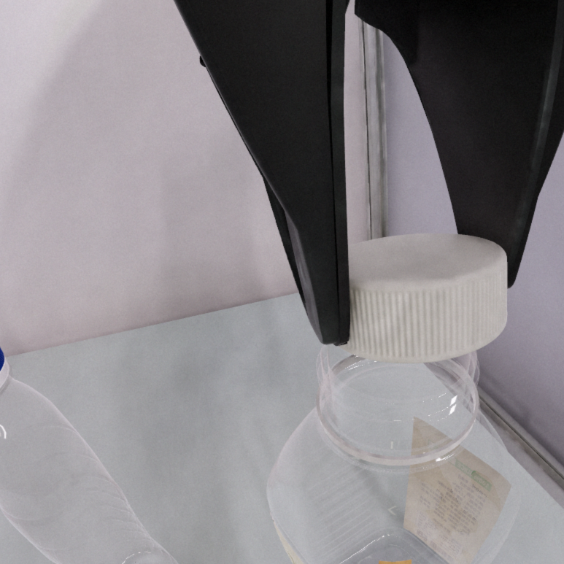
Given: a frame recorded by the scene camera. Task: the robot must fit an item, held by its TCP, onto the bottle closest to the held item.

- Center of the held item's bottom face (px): (416, 316)
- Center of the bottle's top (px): (398, 347)
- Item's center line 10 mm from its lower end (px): (414, 276)
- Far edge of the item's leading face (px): (416, 285)
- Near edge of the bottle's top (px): (394, 404)
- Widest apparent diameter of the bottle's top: 157 px
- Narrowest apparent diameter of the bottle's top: 96 px
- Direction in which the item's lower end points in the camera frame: [0.11, 0.95, 0.28]
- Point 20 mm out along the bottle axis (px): (399, 271)
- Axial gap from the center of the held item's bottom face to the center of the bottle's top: 0.0060 m
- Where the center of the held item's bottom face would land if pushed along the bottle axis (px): (415, 336)

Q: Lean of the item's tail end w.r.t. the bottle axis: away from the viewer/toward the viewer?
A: Away

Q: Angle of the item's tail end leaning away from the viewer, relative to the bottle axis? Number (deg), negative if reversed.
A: 7.9

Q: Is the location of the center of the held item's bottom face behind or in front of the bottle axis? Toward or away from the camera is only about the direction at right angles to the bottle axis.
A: Behind

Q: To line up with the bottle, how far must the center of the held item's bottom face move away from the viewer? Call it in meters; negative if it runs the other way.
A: -0.0046

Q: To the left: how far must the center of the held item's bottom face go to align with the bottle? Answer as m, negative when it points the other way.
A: 0.0040

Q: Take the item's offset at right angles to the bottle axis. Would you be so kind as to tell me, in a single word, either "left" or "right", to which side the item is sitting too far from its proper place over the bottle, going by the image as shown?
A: right

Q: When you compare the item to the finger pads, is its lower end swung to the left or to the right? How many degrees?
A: 0.0°

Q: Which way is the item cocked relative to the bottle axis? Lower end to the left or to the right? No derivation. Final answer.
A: Right

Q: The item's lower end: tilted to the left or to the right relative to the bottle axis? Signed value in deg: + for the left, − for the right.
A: -5.1
